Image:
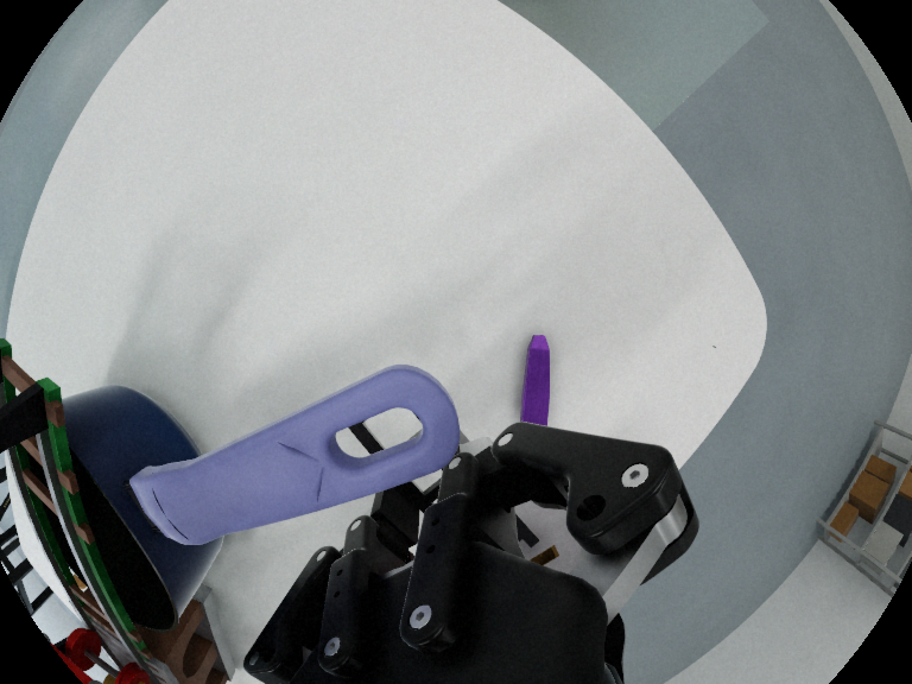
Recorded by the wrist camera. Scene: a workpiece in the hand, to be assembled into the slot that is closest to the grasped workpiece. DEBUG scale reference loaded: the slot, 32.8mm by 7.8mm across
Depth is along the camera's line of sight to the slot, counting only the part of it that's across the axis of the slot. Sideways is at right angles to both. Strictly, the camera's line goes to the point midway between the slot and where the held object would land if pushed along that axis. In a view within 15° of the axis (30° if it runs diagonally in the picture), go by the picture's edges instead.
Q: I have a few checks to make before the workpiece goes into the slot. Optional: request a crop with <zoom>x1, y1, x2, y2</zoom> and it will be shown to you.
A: <zoom>380, 320, 680, 620</zoom>
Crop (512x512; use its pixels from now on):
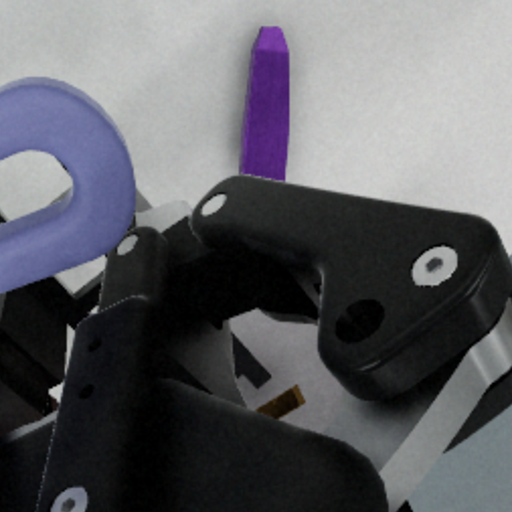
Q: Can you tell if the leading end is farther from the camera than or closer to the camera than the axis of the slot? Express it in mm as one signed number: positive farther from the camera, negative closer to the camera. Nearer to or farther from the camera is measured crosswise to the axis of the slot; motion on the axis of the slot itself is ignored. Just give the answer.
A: 6.9
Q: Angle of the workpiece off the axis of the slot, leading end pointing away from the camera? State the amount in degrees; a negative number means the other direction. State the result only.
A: -5
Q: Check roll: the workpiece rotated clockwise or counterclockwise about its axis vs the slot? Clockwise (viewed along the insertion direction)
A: Counterclockwise
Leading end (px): (228, 406)
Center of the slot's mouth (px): (249, 424)
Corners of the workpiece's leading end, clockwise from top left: (184, 432), (263, 367), (272, 377), (191, 444)
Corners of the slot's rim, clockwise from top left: (202, 440), (292, 388), (299, 405), (206, 458)
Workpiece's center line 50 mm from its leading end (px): (128, 301)
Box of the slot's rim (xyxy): [202, 388, 299, 458]
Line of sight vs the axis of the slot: 44°
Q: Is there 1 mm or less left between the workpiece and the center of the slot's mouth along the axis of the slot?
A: No
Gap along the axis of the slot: 5.8 mm
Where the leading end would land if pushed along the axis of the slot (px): (237, 414)
